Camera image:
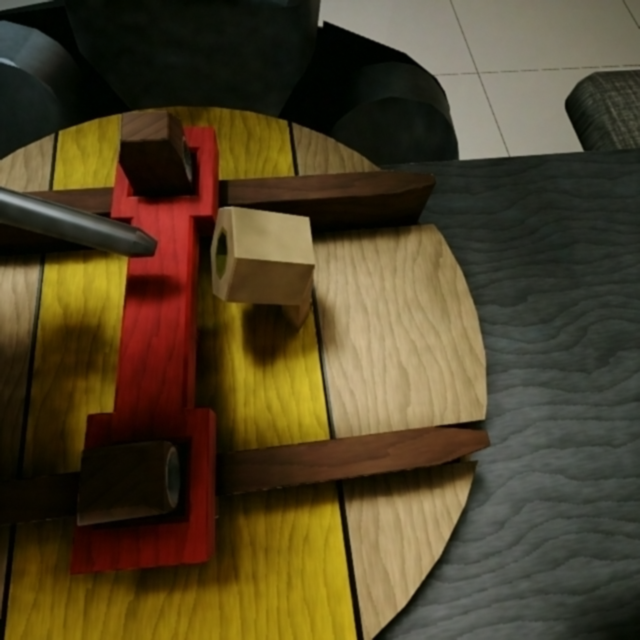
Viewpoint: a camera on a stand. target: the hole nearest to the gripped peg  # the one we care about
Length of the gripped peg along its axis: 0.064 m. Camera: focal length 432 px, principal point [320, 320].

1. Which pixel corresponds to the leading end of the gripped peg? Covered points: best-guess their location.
[156, 248]
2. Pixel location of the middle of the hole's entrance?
[221, 253]
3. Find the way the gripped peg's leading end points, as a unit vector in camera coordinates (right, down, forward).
[0.90, 0.24, 0.36]
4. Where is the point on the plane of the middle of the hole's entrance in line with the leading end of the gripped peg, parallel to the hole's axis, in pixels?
[224, 255]
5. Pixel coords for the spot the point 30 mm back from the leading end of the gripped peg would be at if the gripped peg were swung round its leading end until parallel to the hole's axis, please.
[5, 235]
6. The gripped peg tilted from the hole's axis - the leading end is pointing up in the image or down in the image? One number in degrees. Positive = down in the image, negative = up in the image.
11.5
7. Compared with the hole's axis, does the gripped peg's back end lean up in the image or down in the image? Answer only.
up
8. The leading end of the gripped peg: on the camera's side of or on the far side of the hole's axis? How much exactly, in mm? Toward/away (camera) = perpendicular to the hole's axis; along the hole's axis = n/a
camera's side, 3.0 mm
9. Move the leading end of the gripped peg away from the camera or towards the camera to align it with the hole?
away
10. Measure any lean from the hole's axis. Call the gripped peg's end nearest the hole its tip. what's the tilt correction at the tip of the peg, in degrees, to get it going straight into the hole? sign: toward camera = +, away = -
-6.9°
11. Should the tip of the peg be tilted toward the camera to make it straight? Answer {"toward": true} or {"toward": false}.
{"toward": false}
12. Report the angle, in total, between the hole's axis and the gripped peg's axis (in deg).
13.4 degrees
